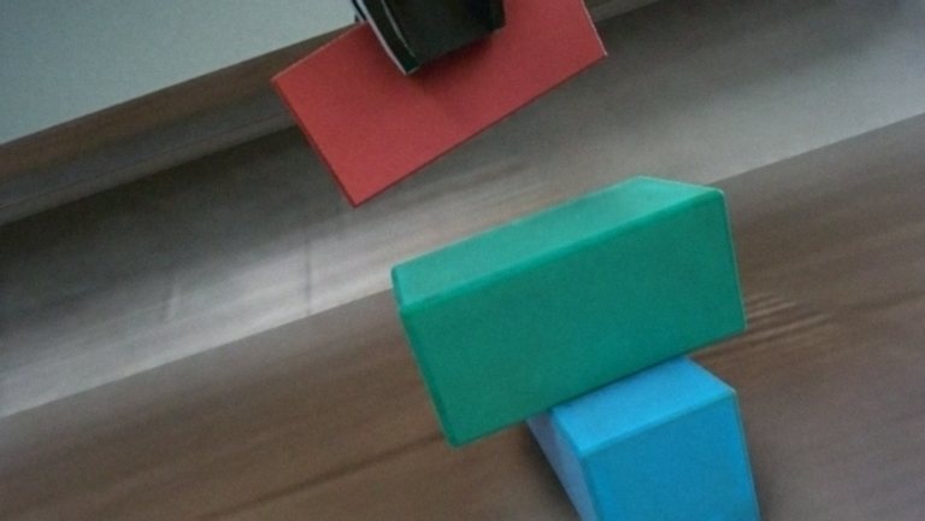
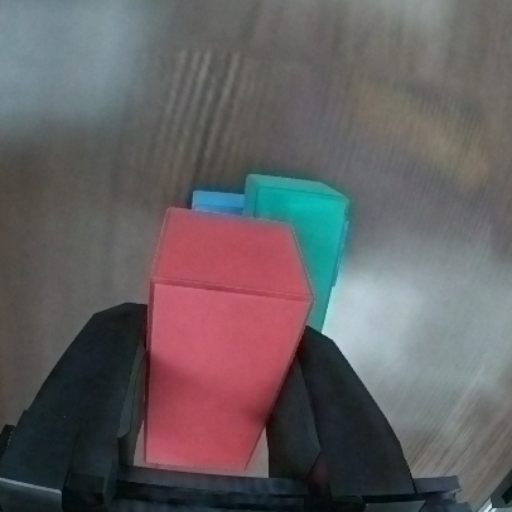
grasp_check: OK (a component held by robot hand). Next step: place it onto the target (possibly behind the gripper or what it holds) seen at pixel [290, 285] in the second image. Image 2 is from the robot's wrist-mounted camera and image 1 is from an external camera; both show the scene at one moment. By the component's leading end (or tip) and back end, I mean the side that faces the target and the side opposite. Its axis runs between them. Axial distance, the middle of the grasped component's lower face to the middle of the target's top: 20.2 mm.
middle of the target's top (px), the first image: (539, 231)
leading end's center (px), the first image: (470, 133)
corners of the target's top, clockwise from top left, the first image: (387, 266), (640, 173), (728, 186), (395, 312)
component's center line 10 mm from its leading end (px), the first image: (448, 93)
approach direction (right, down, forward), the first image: [0.31, 0.91, 0.29]
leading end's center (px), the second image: (211, 316)
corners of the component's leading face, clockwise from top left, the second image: (167, 205), (292, 223), (242, 393), (152, 383)
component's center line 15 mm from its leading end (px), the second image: (210, 355)
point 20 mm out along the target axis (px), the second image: (306, 314)
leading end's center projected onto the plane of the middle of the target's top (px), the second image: (209, 286)
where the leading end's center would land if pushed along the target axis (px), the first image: (495, 214)
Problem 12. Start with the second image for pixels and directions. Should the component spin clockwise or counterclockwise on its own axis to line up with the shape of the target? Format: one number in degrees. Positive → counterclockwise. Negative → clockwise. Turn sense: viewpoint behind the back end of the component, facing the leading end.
+3
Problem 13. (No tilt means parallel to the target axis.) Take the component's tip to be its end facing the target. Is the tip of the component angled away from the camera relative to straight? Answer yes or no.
no
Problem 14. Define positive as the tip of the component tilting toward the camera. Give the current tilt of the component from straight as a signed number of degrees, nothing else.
10
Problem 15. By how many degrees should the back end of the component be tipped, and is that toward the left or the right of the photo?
6°, toward the right.
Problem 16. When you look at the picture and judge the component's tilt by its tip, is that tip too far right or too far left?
The tip is too far right.
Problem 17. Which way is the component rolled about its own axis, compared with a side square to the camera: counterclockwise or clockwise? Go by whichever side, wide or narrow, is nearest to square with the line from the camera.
clockwise
